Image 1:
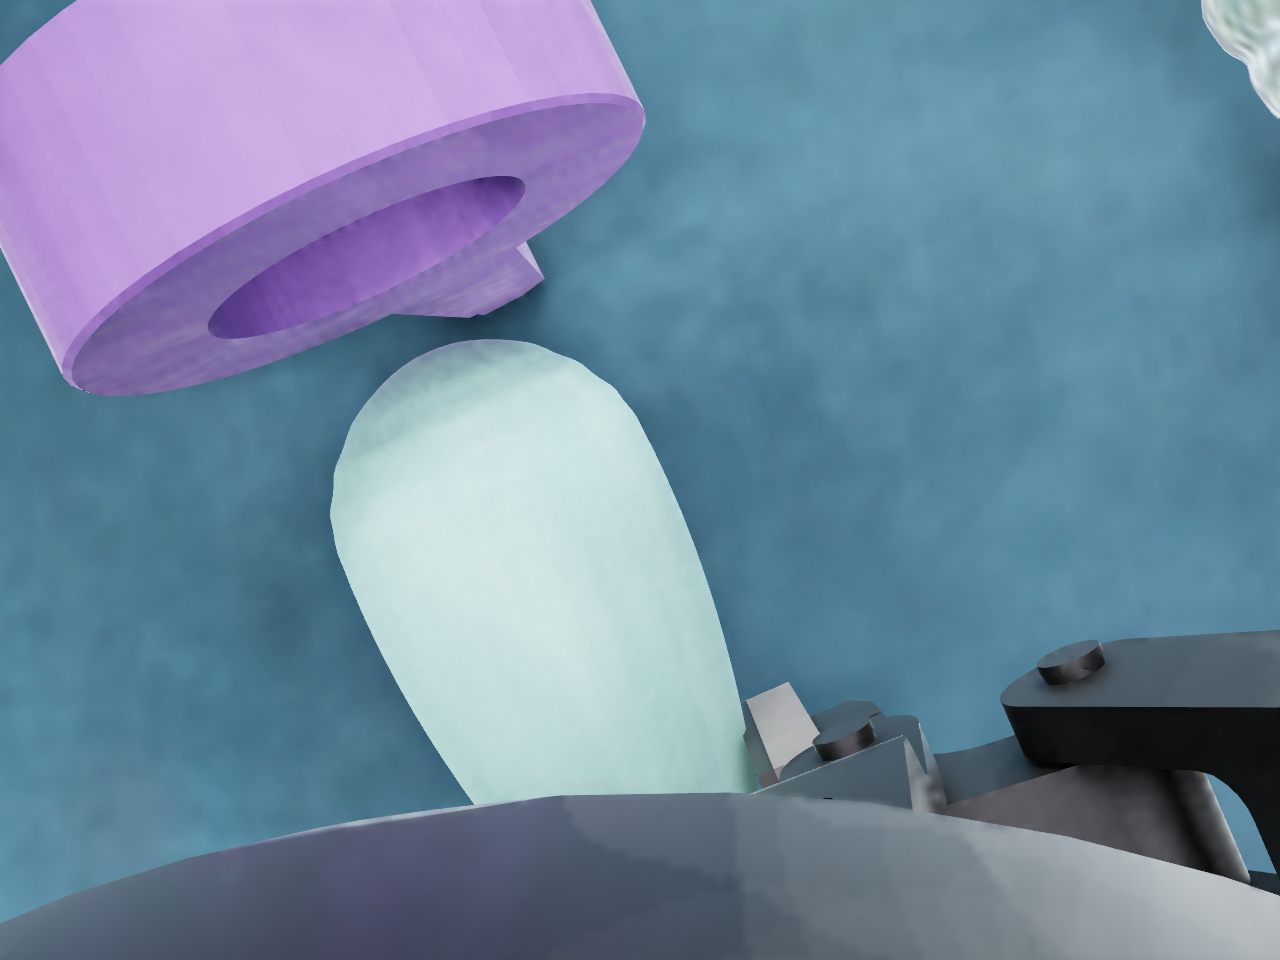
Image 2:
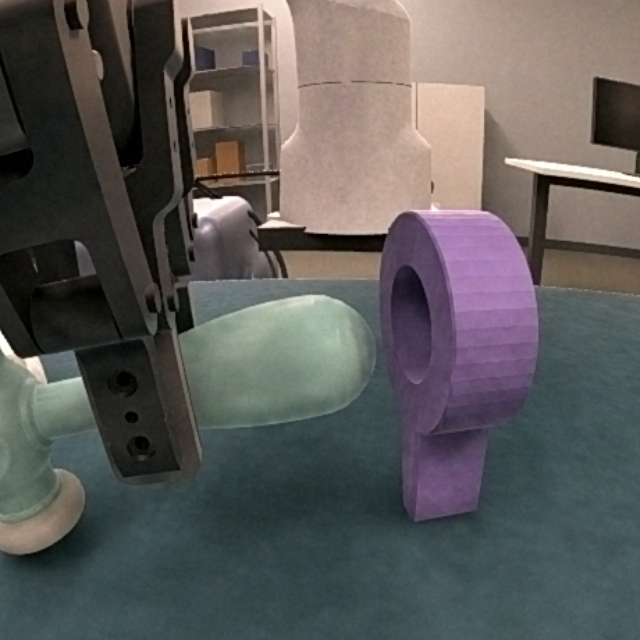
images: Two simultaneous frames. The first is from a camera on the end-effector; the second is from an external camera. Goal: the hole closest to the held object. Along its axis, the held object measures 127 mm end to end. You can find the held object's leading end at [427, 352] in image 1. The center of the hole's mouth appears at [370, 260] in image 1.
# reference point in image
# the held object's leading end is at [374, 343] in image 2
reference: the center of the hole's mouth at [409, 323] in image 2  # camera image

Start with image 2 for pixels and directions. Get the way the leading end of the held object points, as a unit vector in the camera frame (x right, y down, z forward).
[0.98, -0.20, 0.08]
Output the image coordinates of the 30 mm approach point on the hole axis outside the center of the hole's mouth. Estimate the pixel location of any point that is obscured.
[293, 334]
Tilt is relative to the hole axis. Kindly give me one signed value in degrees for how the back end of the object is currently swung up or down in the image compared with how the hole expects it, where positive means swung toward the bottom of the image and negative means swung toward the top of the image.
+5°
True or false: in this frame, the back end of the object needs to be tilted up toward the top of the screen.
True
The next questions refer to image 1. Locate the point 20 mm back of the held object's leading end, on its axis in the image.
[514, 538]
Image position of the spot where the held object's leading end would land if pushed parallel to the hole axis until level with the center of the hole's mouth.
[384, 264]
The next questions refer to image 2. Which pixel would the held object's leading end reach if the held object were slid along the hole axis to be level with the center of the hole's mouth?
[409, 340]
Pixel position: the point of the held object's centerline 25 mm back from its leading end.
[278, 361]
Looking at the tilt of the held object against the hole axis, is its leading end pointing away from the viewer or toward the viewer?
Toward
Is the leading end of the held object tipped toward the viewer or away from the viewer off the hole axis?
Toward
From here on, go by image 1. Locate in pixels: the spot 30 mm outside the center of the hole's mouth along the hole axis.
[510, 547]
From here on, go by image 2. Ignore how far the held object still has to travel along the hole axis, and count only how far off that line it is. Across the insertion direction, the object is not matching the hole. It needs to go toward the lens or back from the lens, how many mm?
Toward the lens, 1.2 mm.
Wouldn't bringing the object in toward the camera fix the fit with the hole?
Yes
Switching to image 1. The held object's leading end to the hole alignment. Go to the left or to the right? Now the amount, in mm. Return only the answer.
1.1 mm left
